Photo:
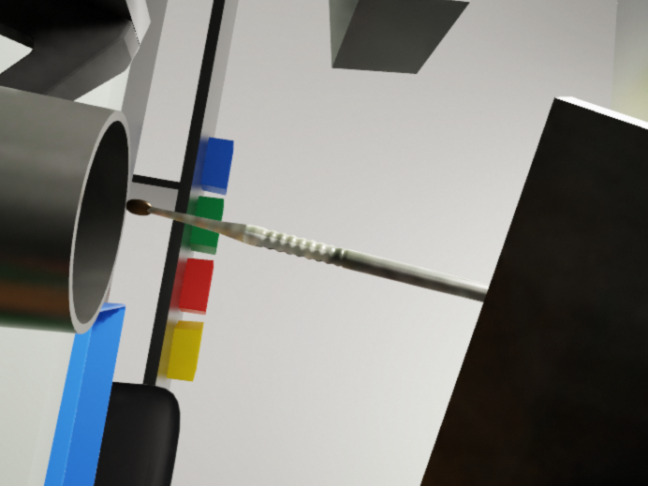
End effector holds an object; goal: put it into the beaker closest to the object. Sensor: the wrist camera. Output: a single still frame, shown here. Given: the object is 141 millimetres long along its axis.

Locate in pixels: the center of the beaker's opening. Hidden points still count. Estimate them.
(103, 222)

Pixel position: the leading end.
(126, 204)

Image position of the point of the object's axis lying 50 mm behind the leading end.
(364, 264)

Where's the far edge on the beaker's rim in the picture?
(122, 223)

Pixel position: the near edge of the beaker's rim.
(77, 220)

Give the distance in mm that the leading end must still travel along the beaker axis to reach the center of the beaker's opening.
4.0 mm

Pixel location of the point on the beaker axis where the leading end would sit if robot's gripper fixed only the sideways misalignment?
(124, 225)

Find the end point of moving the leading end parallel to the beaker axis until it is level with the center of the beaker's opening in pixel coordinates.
(105, 201)

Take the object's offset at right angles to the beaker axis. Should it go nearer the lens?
No

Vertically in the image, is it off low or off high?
High

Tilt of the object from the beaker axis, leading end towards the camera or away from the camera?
away

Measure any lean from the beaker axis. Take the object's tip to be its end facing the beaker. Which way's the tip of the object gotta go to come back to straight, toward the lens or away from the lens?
Toward

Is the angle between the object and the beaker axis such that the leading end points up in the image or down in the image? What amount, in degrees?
up, 6 deg
